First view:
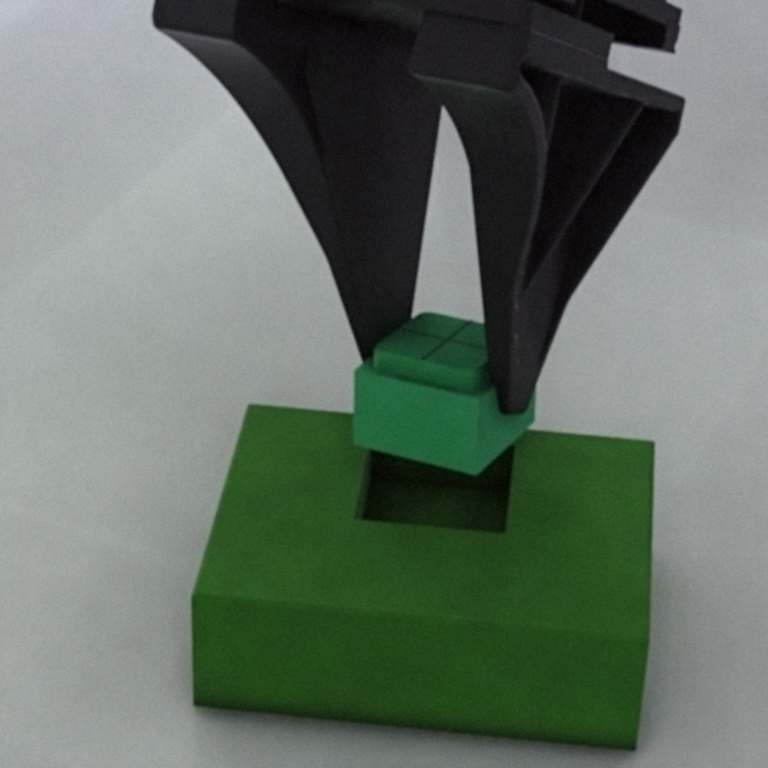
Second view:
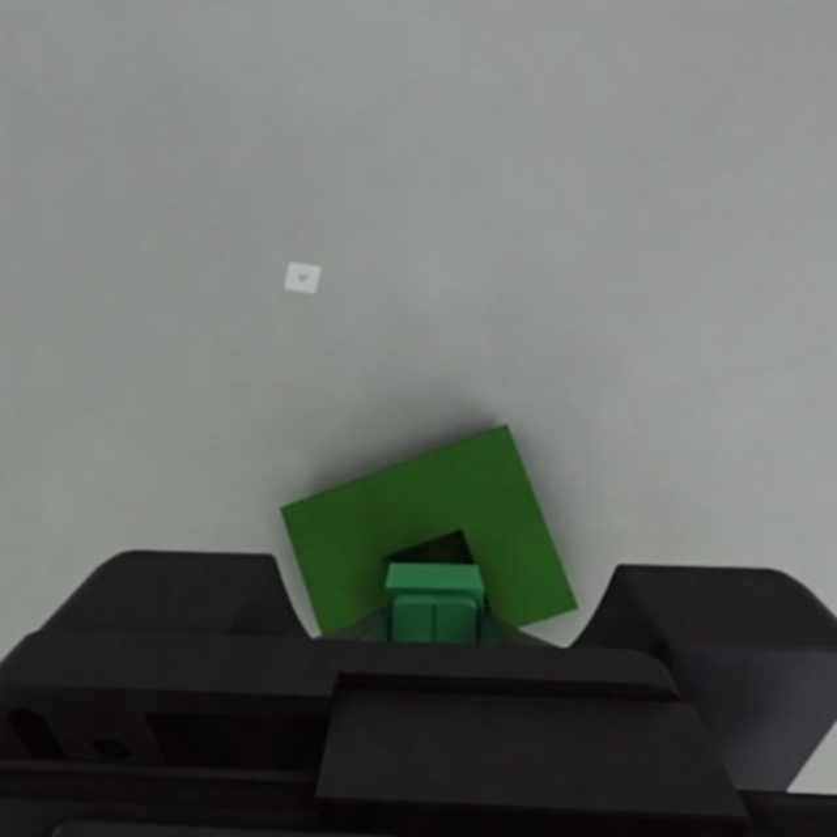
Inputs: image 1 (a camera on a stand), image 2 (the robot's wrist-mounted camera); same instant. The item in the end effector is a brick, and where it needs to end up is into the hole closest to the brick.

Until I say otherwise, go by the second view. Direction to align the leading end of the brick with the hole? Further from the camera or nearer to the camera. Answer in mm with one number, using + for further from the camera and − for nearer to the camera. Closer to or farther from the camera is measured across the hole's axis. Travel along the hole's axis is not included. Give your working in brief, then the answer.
The second view: leading end at (433, 605), hole at (435, 585)
The first view: leading end at (445, 433), hole at (436, 481)
Let g be the gap along the axis, d the offset away from the second view's camera, and s the offset to the right in the second view
s ≈ 0.8 mm
In the second view it looks 6.9 mm out along the axis: 0.31 g + 0.95 d - 0.01 s = 6.9
In the first view it looks 11.3 mm out along the axis: 0.8 g + 0.47 d + 0.36 s = 11.3
Solving: g = 11.7 mm, d = 3.4 mm
Final answer: -3.4

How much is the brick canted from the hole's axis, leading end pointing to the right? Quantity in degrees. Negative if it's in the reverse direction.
-7

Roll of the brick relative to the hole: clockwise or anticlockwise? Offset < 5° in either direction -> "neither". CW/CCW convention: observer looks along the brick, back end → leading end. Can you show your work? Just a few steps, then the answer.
Across its leading end, its midline runs from (390, 604) to (476, 607)
Matched to the hole, that would run from (392, 620) to (473, 591)
So it's rolled about 22° clockwise
Final answer: clockwise

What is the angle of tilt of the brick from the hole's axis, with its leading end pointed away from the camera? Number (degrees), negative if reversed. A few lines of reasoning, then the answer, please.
If it were straight, the brick would be seen about 20° from end-on
It's seen about 27° from end-on
Its back end leans 27 - 20 = 7° further from the camera, so its leading end points nearer to the camera
Final answer: -7

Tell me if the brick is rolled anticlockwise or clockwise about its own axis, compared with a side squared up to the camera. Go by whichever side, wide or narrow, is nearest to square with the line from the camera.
clockwise
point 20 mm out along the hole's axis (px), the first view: (440, 411)
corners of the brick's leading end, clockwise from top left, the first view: (352, 444), (415, 393), (535, 422), (476, 476)
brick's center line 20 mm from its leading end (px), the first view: (447, 355)
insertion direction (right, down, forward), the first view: [-0.03, 0.83, 0.56]
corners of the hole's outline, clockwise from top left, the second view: (380, 557), (461, 529), (493, 615), (409, 642)
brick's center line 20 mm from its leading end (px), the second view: (433, 636)
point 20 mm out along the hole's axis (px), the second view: (431, 604)
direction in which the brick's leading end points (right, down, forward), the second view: [0.03, -0.07, 1.00]
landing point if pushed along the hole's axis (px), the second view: (435, 595)
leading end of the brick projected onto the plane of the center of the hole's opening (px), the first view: (442, 473)

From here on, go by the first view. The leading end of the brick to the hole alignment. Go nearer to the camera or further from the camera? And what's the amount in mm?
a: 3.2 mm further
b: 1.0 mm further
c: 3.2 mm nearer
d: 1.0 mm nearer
c

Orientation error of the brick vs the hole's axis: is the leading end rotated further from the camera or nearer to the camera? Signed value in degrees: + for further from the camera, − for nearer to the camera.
-9
